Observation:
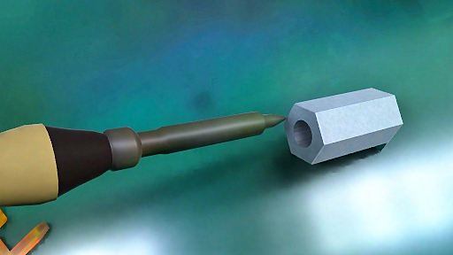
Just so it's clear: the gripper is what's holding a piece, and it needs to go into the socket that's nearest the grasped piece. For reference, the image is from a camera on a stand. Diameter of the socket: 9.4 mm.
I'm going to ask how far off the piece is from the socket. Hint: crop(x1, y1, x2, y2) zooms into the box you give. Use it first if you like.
crop(230, 70, 360, 200)
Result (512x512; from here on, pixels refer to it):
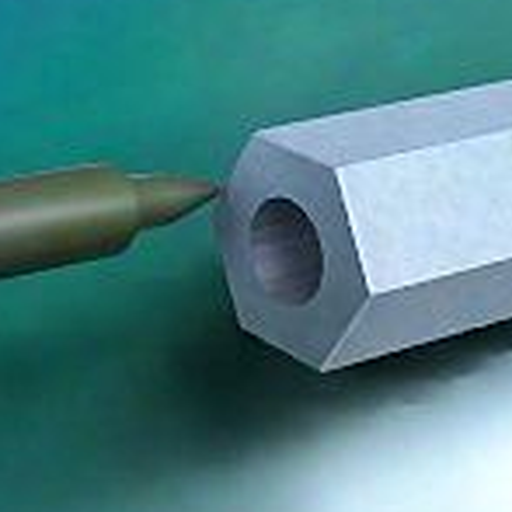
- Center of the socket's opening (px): (285, 251)
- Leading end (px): (216, 189)
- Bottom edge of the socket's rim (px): (298, 306)
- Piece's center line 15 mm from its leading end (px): (77, 214)
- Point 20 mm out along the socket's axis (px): (90, 299)
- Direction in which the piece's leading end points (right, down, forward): [0.83, -0.15, 0.53]
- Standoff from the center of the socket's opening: 1 mm
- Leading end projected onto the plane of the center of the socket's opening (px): (229, 186)
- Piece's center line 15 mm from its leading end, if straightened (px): (73, 220)
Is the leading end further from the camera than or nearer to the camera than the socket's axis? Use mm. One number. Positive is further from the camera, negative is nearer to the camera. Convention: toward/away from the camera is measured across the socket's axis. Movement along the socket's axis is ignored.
5
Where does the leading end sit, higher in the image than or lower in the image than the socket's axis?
Higher
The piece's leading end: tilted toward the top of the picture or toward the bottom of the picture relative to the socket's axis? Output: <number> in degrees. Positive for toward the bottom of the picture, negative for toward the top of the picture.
1
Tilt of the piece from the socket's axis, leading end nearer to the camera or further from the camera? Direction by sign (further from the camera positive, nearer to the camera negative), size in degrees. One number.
3
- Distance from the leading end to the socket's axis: 9 mm
